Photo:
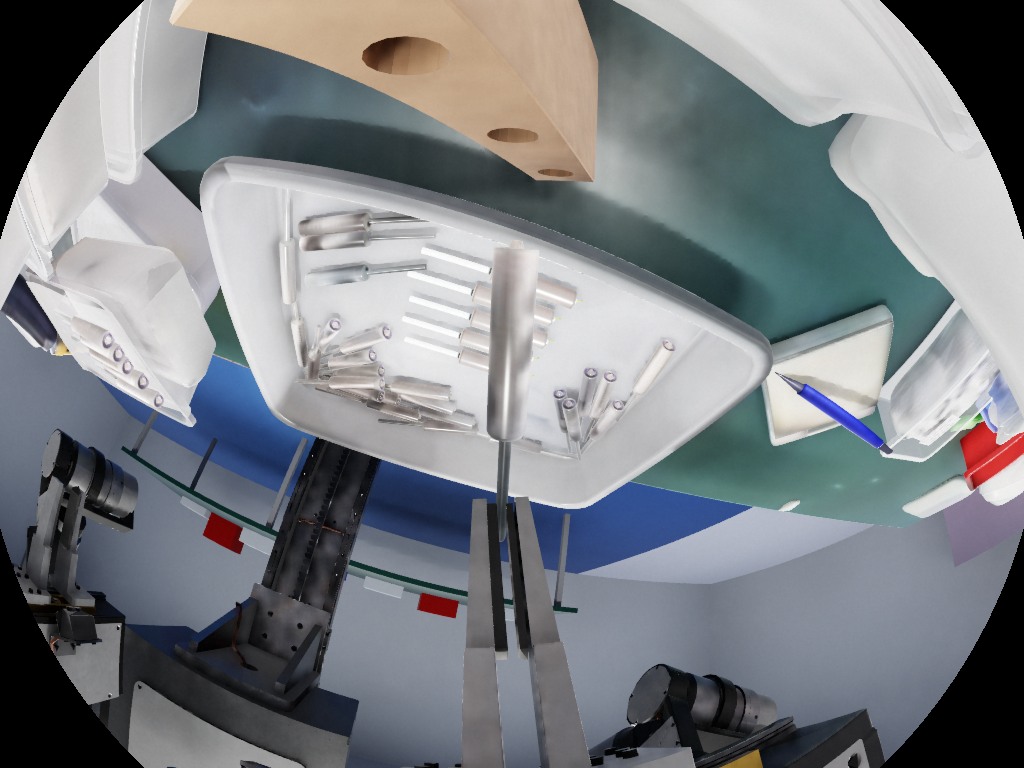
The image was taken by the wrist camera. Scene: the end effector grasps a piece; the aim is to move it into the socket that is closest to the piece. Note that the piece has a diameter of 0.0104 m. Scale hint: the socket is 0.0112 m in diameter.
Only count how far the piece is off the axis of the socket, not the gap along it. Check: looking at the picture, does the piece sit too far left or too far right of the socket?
Too far right
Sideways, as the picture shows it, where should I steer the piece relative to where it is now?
Further left
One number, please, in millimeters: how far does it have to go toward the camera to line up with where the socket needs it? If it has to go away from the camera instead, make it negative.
+4.4 mm
